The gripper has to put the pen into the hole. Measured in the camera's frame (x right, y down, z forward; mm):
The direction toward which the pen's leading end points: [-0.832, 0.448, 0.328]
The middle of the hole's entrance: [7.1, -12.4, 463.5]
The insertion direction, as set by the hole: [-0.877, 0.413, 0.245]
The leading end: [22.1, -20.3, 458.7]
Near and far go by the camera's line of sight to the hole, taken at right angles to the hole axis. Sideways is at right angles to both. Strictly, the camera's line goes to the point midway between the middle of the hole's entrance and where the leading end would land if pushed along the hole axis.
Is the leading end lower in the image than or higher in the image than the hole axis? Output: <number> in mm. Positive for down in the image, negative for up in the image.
-0.7
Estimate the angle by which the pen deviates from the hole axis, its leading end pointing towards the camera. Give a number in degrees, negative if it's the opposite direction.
-5.0
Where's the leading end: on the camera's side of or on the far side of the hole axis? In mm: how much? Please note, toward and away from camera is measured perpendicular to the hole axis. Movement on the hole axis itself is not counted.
camera's side, 0.4 mm
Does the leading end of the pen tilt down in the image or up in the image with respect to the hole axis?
down
